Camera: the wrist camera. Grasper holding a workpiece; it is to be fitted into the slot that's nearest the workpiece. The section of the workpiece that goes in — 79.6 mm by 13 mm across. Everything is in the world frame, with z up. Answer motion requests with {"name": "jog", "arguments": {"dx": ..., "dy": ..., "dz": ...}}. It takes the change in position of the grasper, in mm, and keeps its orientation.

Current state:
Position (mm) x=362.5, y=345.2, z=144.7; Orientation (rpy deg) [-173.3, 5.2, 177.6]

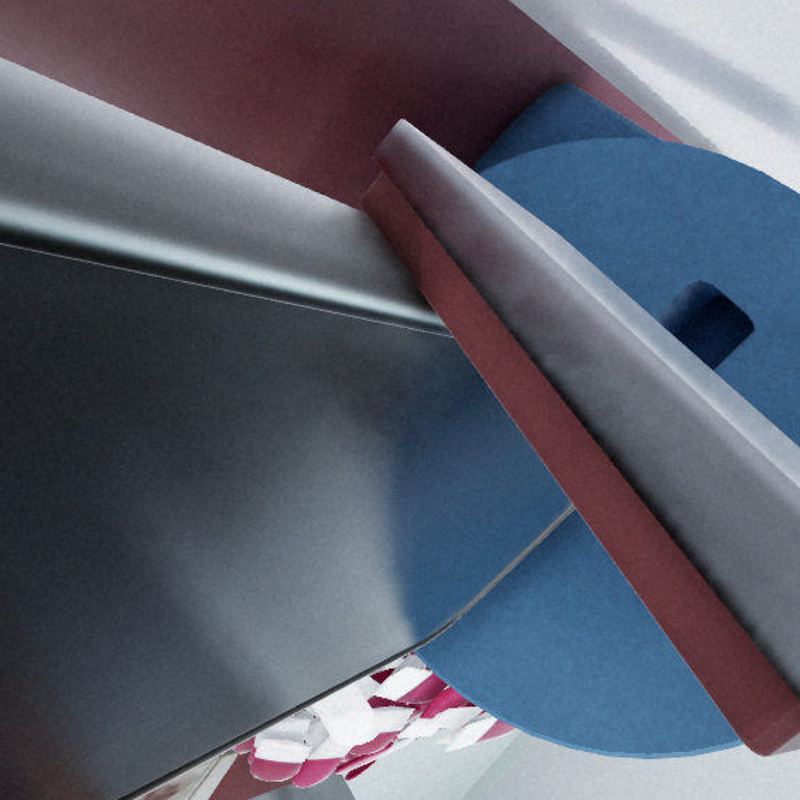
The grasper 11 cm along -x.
{"name": "jog", "arguments": {"dx": -110.0, "dy": 0.0, "dz": 0.0}}
